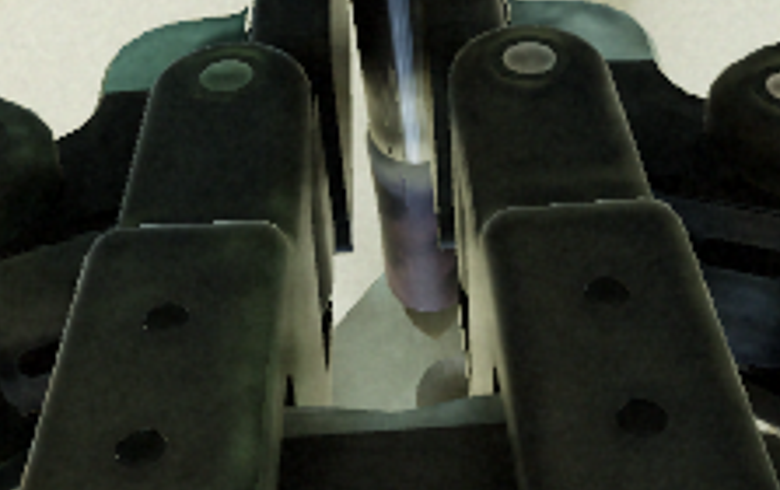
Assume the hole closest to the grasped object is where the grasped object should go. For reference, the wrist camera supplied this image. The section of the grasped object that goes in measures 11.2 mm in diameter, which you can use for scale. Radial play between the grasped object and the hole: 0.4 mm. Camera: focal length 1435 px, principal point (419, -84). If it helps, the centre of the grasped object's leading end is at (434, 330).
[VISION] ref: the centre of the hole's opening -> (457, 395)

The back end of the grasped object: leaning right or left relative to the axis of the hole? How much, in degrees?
right, 5°
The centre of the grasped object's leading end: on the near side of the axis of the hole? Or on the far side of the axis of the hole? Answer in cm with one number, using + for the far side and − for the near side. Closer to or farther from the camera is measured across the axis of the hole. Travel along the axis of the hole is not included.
0.17
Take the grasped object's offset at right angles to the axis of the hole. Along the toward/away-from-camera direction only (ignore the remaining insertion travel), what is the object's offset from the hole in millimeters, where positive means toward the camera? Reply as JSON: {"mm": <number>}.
{"mm": -1.7}
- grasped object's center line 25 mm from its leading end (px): (426, 235)
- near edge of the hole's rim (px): (467, 435)
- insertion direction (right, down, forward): [0.13, 0.66, 0.74]
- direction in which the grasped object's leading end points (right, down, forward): [0.05, 0.67, 0.74]
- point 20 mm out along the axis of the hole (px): (441, 333)
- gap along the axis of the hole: 1.79 cm
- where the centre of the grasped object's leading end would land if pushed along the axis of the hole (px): (449, 385)
